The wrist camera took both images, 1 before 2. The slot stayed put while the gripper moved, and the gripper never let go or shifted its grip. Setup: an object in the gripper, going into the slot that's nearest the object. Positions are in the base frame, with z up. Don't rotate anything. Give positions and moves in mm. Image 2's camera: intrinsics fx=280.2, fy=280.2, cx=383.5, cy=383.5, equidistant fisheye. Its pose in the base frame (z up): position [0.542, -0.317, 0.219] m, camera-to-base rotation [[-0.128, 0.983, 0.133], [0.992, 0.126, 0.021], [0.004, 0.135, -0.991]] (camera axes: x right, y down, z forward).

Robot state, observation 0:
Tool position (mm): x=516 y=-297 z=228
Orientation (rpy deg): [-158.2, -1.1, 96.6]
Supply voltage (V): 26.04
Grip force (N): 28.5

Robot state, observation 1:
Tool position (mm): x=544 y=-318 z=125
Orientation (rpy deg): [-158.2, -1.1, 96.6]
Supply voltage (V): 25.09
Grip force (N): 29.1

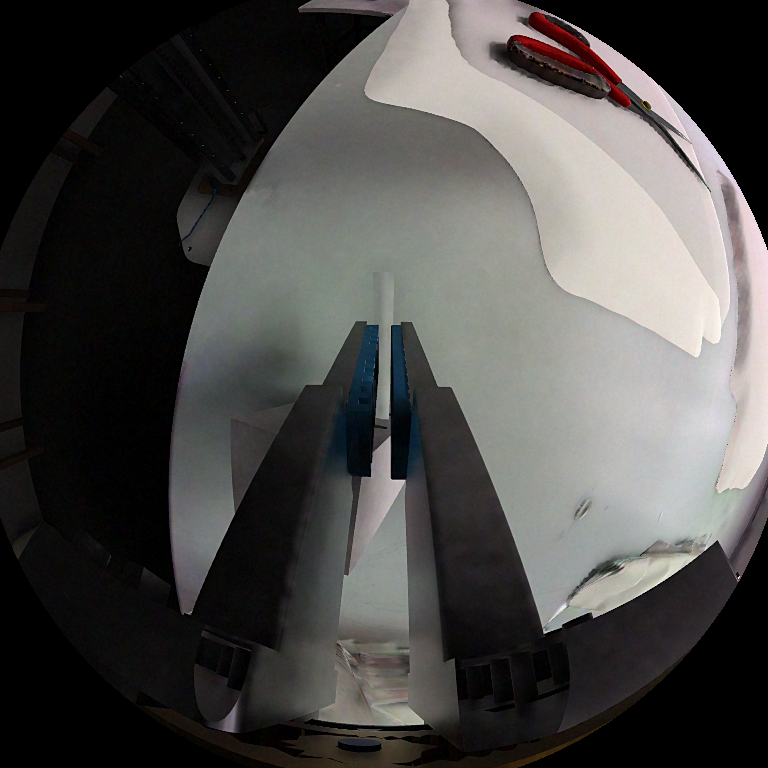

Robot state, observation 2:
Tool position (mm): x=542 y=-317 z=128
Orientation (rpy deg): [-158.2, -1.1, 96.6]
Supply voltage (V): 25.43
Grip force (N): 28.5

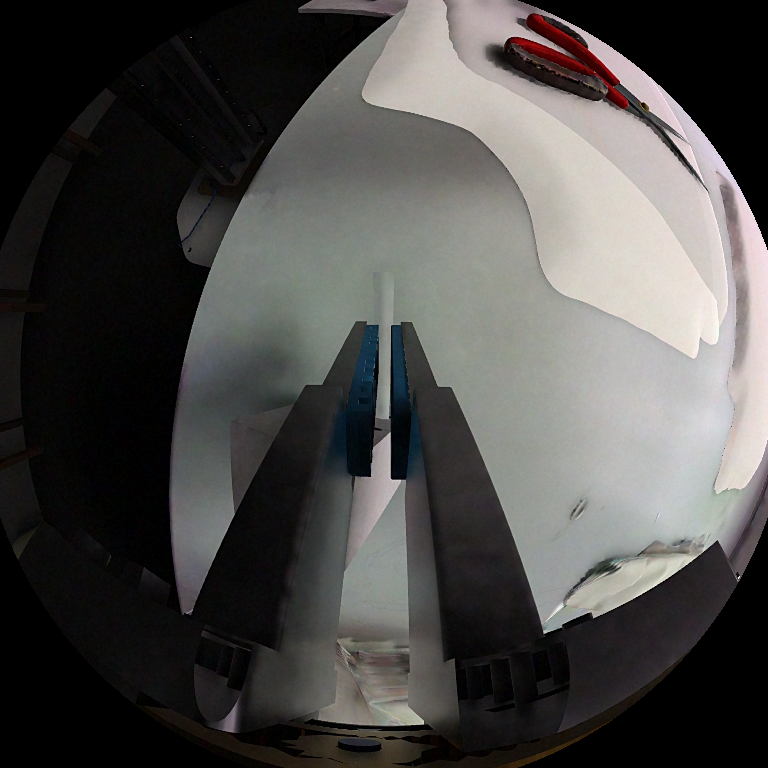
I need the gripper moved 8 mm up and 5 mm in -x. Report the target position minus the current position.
x=-5 y=0 z=8
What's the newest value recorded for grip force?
28.5 N
